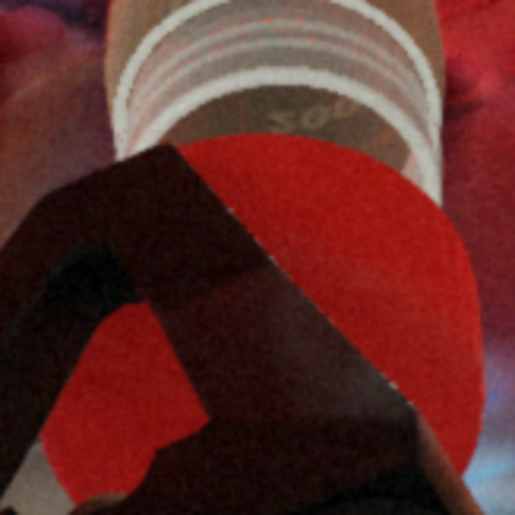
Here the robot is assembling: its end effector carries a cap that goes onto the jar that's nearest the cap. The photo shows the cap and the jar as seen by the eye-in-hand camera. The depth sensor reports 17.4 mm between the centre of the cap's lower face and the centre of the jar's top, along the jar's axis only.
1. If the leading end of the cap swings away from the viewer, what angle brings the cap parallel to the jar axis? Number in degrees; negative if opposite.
0
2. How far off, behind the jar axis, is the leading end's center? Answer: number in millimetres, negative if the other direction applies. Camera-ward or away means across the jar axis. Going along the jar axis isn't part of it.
0
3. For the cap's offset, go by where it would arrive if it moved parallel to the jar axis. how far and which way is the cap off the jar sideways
2 mm left
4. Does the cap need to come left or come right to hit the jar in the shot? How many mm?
Right, 2 mm
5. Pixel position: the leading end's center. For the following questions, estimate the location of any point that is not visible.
(262, 310)
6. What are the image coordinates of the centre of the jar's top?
(281, 207)
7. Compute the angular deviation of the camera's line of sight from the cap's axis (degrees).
39
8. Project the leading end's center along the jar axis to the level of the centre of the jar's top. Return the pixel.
(259, 206)
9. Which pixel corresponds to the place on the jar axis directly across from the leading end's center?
(285, 312)
